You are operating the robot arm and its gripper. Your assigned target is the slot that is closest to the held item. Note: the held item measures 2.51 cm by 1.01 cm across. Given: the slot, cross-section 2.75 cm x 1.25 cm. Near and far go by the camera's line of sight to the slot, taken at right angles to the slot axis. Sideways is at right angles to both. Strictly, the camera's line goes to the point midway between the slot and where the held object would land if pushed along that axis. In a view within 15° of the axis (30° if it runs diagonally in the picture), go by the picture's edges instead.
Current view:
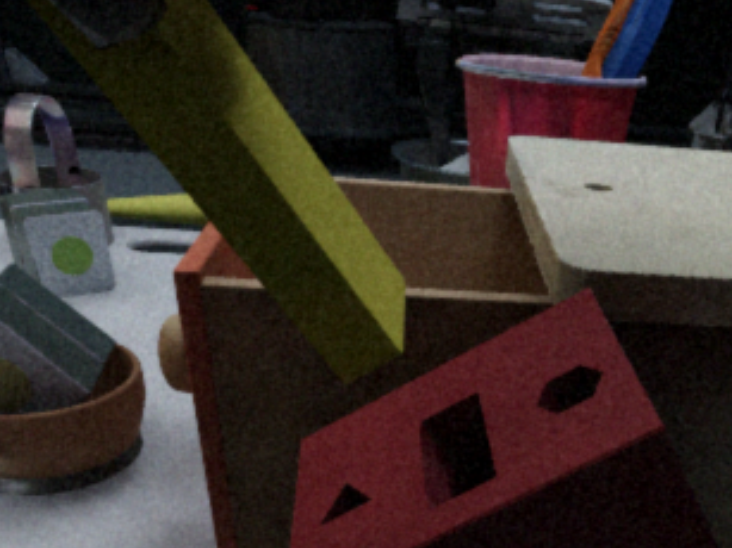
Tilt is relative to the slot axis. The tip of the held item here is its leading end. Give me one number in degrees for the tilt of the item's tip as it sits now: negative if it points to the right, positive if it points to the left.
-3°
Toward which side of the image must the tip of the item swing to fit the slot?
Left
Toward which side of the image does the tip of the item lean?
Right
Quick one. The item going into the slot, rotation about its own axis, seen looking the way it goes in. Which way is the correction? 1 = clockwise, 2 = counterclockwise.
2
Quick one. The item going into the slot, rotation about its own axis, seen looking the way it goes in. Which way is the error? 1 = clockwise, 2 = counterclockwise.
1
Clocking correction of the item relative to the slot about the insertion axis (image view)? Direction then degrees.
CCW 4 deg
